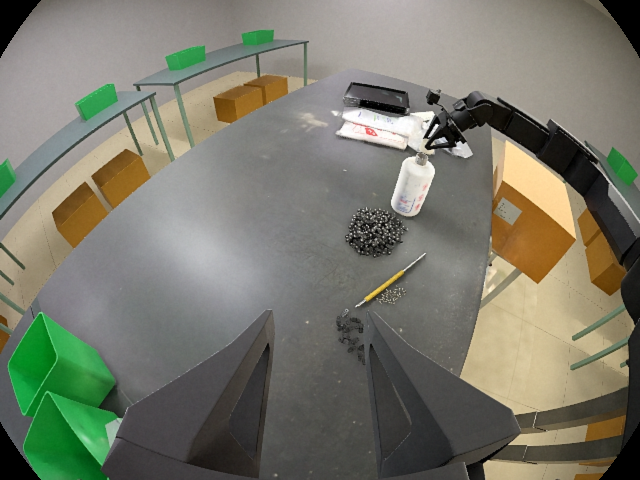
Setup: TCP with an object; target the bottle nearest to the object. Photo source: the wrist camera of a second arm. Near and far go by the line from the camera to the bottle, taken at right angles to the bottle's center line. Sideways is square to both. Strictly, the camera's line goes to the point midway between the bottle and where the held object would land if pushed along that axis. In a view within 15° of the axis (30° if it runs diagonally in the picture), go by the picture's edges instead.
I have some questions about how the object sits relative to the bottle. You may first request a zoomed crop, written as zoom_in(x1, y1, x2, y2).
zoom_in(380, 110, 480, 210)
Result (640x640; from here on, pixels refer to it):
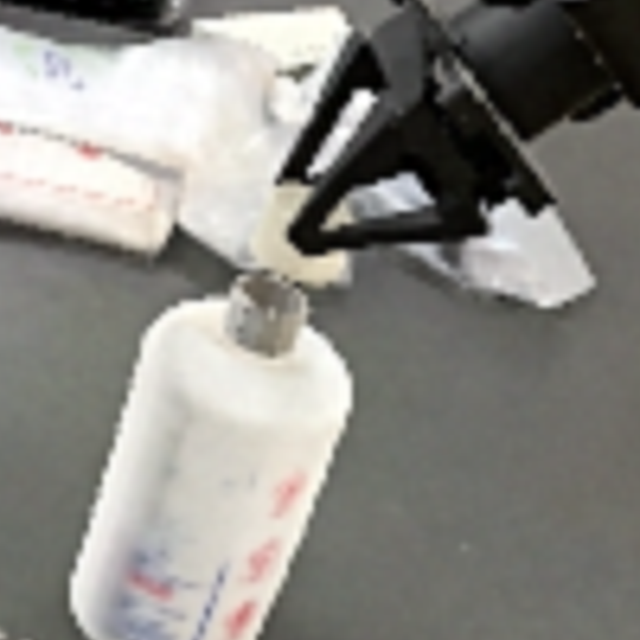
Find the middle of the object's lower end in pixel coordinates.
(295, 257)
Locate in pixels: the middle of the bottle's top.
(271, 295)
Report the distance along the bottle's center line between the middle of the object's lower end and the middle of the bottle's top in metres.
Hard to tell at this size: roughly 0.0000 to 0.0330 m. A closer look would settle it.
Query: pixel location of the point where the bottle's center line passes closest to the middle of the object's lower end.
(282, 262)
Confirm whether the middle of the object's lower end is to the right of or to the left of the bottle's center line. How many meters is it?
Unclear from this view: probably between 0.0020 m left and 0.0100 m right. A closer look or another angle would help.
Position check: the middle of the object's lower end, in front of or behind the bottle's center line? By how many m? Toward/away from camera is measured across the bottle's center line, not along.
Hard to tell from this view: somewhere between 0.0120 m in front and 0.0120 m behind. I'd look again from closer, or from another side.
